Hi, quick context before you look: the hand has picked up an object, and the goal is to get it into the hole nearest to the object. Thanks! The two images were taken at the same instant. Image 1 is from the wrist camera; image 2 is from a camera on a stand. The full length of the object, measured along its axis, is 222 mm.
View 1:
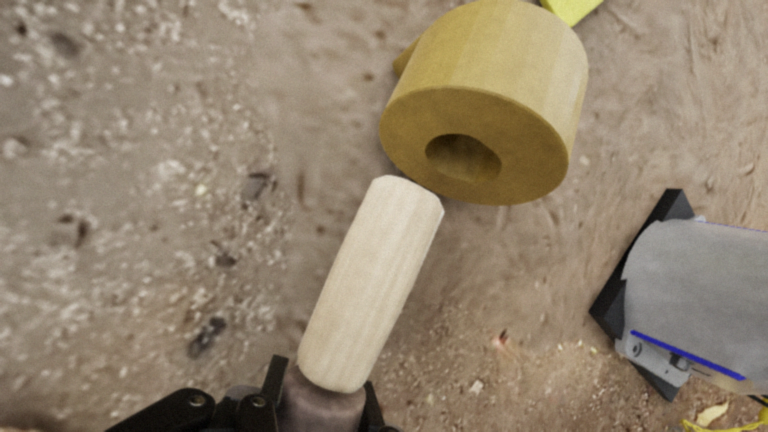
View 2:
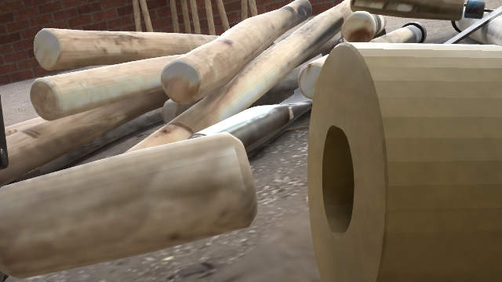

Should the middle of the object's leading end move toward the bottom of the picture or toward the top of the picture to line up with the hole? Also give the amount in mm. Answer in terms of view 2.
down, 2.4 mm
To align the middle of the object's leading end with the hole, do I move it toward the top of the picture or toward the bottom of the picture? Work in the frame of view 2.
down
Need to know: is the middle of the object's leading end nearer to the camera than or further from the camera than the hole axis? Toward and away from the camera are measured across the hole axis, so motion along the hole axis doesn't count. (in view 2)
further
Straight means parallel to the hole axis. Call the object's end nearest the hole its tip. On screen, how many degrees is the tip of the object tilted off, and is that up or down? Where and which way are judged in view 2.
14°, up
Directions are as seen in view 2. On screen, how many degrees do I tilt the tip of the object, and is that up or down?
14°, down
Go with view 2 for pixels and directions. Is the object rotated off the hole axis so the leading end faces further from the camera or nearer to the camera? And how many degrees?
further, 3 degrees
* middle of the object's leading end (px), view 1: [409, 187]
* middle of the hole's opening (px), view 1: [462, 160]
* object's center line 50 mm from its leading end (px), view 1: [370, 285]
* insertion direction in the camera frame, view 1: [0.38, -0.87, 0.31]
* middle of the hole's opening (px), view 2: [336, 180]
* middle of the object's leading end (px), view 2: [249, 174]
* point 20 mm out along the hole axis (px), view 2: [279, 181]
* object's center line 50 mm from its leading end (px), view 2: [118, 208]
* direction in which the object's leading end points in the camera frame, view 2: [0.96, -0.23, 0.18]
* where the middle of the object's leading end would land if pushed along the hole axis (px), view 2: [321, 174]
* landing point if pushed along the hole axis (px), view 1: [429, 140]
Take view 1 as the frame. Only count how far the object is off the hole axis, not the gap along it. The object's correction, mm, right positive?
19.4 mm
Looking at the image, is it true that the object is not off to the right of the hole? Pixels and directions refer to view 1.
Yes
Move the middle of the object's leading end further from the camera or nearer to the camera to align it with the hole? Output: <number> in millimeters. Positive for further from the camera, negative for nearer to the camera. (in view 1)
7.2
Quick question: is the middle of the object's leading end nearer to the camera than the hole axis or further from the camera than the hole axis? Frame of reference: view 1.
nearer
